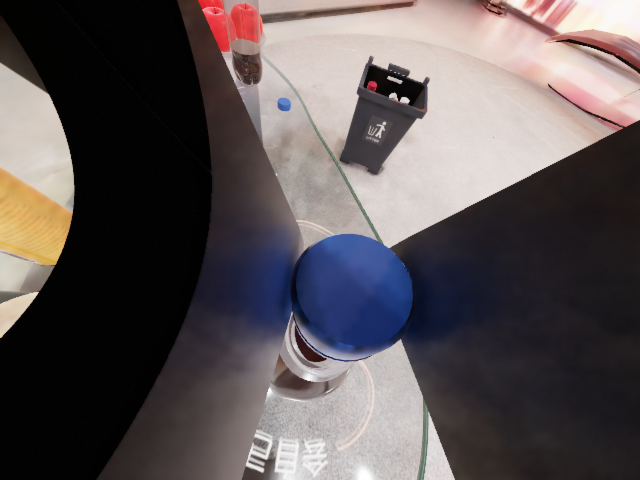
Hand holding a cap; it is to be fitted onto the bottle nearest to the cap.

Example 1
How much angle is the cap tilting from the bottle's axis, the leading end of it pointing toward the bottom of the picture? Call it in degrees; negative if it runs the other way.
6

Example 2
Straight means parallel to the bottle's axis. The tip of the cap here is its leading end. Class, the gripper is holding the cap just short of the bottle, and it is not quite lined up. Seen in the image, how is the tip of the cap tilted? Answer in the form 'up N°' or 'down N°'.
down 6°

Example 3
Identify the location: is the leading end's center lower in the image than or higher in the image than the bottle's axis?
Higher

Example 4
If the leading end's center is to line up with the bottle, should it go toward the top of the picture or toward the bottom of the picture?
Down

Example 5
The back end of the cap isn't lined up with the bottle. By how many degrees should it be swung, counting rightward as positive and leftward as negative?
+7°
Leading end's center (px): [342, 304]
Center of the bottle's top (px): [328, 328]
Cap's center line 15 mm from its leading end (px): [351, 287]
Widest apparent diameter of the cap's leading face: 105 px
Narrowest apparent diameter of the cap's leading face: 97 px
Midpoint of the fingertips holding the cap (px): [339, 257]
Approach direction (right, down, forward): [-0.17, 0.44, 0.88]
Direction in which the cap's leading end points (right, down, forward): [-0.05, 0.54, 0.84]
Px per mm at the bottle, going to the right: 3.0
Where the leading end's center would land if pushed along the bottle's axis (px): [337, 307]
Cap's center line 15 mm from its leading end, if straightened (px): [359, 294]
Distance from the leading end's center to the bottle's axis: 7.4 mm
